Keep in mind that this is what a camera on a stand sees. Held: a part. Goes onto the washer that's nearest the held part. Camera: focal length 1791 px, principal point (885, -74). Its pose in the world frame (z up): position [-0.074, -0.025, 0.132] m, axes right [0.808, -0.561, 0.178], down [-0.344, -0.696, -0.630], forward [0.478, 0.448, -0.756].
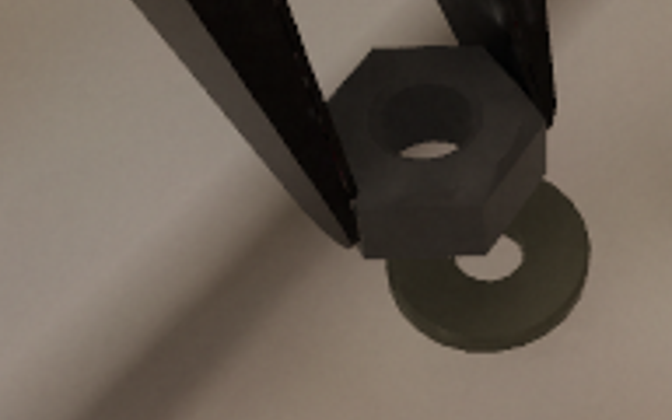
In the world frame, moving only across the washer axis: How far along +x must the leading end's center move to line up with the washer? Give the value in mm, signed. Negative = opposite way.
3.2
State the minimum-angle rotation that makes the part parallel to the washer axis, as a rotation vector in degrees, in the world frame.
[6, 0, 0]
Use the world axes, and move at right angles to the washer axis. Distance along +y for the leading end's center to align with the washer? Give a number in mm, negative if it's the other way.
-3.4
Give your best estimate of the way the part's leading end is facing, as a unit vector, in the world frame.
[-0.01, -0.11, -0.99]
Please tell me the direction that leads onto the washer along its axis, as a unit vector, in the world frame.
[0.00, 0.00, -1.00]
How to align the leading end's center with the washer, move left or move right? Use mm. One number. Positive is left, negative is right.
-4.4
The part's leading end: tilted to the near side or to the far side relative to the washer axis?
Near side
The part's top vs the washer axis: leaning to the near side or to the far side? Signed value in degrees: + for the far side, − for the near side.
6
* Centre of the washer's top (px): (489, 249)
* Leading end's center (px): (431, 182)
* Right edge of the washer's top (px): (591, 245)
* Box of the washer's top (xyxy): [387, 163, 590, 341]
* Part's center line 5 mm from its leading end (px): (428, 141)
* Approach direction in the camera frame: [-0.18, 0.63, 0.76]
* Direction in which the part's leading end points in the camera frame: [-0.12, 0.70, 0.70]
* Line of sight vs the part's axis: 37°
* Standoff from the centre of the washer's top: 7.9 mm
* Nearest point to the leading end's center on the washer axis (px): (490, 198)
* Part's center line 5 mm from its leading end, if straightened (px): (430, 147)
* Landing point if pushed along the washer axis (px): (433, 234)
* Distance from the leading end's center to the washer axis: 4.7 mm
